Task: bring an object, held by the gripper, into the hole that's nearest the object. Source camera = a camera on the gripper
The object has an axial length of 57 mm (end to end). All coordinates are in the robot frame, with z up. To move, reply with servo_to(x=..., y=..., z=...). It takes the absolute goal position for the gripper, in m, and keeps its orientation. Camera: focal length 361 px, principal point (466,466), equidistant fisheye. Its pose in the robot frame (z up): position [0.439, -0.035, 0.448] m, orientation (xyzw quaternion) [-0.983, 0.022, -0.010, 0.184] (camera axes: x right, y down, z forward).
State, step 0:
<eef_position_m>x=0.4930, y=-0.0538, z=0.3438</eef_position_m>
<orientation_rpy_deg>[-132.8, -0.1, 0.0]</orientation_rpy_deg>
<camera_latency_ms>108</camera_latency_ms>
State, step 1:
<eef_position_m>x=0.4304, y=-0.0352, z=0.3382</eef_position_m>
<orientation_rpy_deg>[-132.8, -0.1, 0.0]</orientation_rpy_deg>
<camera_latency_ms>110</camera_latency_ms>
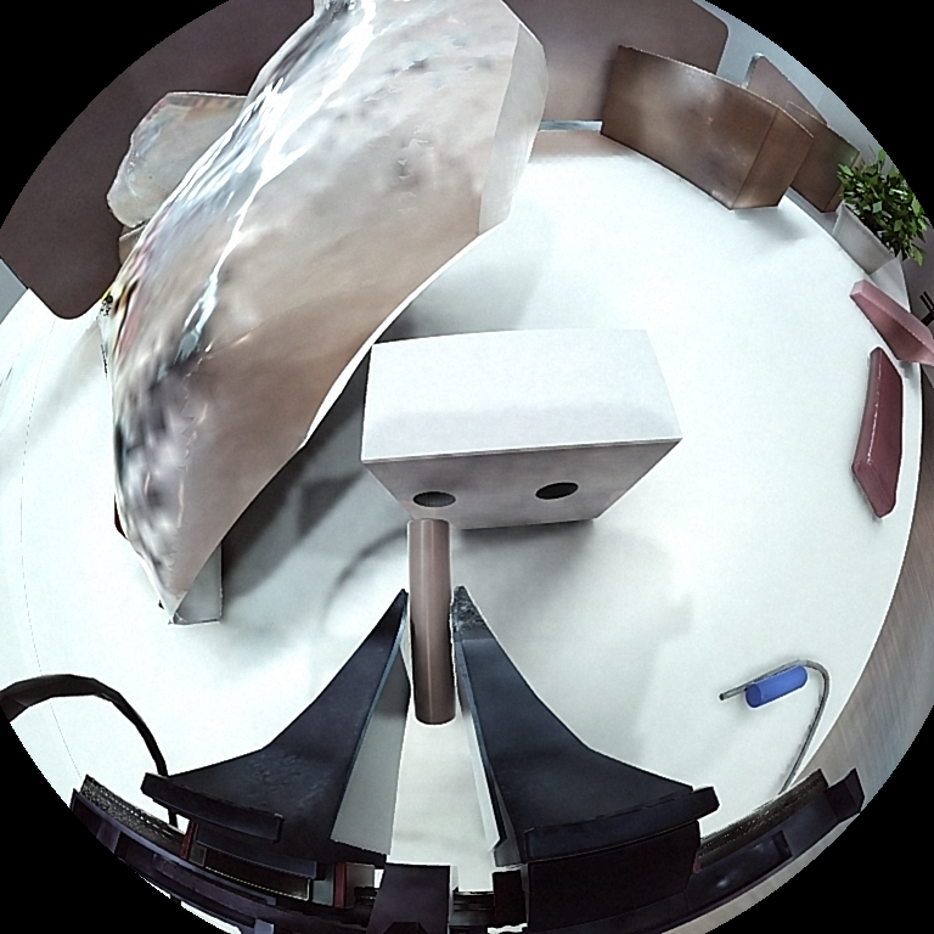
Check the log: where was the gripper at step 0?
x=0.4930, y=-0.0538, z=0.3438
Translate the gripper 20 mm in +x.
servo_to(x=0.4504, y=-0.0352, z=0.3382)
